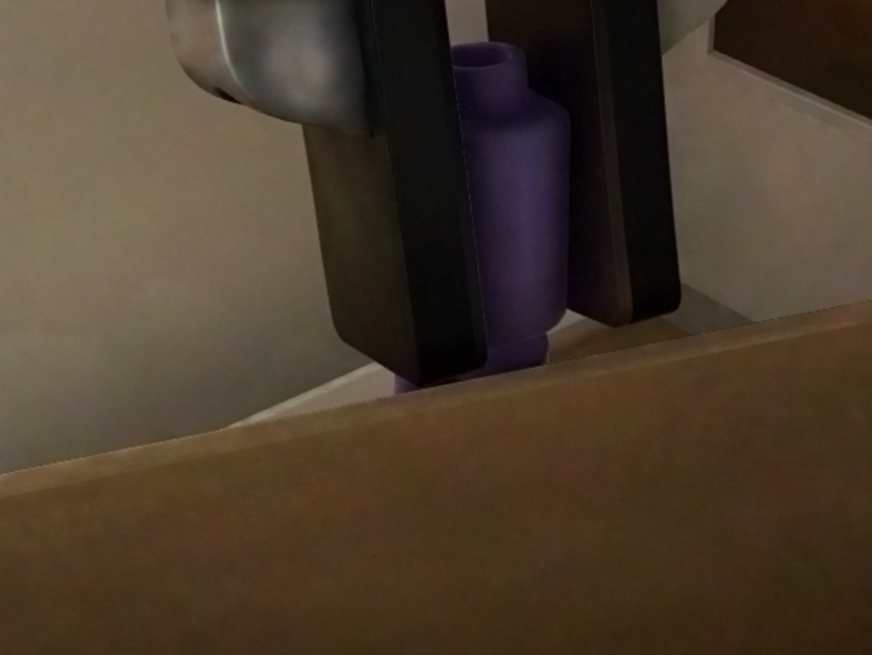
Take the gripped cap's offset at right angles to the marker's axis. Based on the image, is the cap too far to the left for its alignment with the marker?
No
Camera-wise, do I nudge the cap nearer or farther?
farther
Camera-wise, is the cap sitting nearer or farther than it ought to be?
nearer
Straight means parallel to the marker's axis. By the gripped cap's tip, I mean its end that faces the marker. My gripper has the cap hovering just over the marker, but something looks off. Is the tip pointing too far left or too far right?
Too far right.
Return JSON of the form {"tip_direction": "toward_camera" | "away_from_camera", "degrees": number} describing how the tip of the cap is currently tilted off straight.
{"tip_direction": "toward_camera", "degrees": 7}
